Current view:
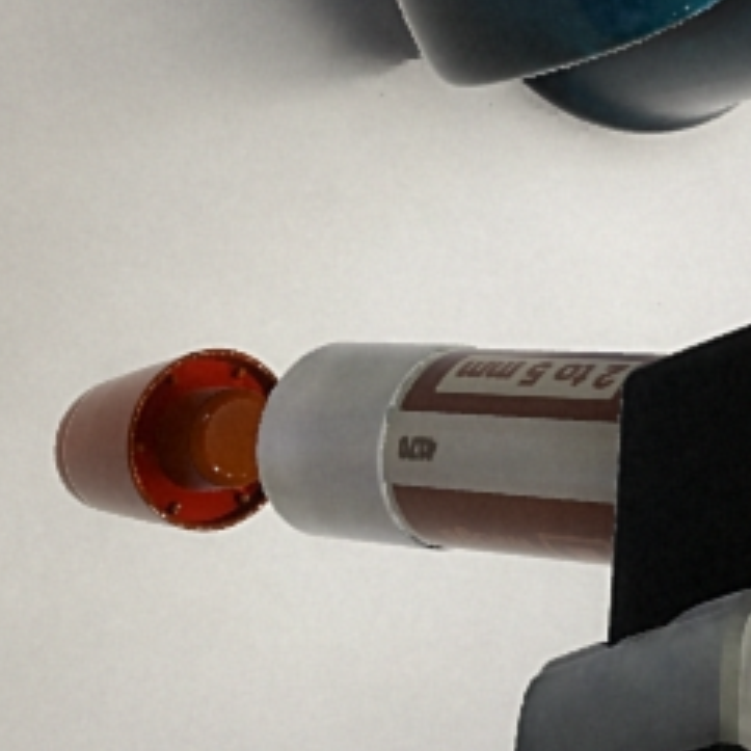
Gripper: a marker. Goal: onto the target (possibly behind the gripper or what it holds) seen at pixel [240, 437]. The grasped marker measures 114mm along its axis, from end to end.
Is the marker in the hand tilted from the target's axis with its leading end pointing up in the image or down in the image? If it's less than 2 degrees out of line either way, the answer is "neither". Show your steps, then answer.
Leading end at [334, 438]
30 mm back along its center line: [567, 453]
If it were straight, that would be at [524, 427]
The difference has a component of 30.0 px down in the image
At about 12.11 px/mm, that's 30.0 / 12.11 = 2.5 mm
Its back end leans asin(2.5 / 30) = 5° that way, so its leading end points up in the image
So: up
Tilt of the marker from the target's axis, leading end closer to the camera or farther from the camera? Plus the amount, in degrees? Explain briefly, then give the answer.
Leading end at [334, 438]
30 mm back along its center line: [567, 453]
If it were straight, that would be at [524, 427]
The difference has a component of 46.6 px farther from the camera
At about 9.64 px/mm, that's 46.6 / 9.64 = 4.8 mm
Its back end leans asin(4.8 / 30) = 9° that way, so its leading end points closer to the camera
So: 9 degrees closer
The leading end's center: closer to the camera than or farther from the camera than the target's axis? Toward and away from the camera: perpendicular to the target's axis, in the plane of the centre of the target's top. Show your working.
Leading end at [334, 438], target at [240, 437]
Gap along the axis ≈ 23.7 mm
Pushed straight on, it lands at [212, 445]
Its miss has a component of 28.4 px closer to the camera
Scale that way ≈ 9.11 px/mm
Offset = 28.4 / 9.11 = 3.1 mm
So: closer
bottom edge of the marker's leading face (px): [328, 536]
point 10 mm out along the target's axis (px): [290, 434]
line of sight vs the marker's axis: 40 degrees
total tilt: 10 degrees
